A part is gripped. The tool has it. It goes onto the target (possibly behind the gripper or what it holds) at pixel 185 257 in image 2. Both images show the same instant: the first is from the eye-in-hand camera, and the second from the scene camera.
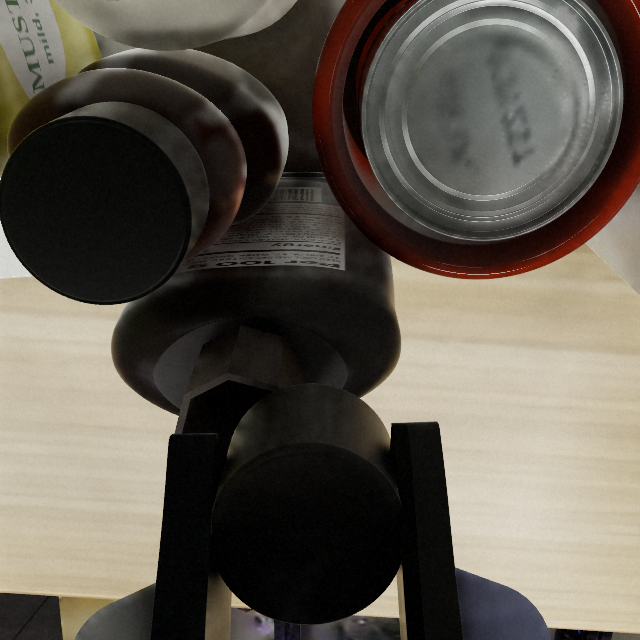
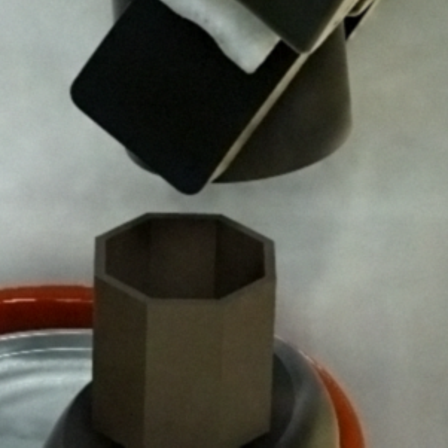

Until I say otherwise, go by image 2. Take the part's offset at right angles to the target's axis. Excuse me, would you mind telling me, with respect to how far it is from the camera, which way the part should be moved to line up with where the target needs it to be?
Nearer the camera

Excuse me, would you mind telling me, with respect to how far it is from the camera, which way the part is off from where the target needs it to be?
Too far from the camera

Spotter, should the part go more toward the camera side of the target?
Yes

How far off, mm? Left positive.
-7 mm

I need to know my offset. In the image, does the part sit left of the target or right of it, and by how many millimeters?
Right of it, 7 mm

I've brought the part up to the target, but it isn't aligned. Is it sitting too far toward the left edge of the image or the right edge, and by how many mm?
The right edge, 7 mm

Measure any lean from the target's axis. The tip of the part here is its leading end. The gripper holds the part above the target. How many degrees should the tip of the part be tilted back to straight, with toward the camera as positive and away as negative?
-5°

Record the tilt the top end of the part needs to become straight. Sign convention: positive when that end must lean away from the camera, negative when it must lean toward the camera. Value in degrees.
-5°

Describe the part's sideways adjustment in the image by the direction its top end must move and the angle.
Right, 8°

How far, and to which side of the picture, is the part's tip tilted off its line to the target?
8° to the right
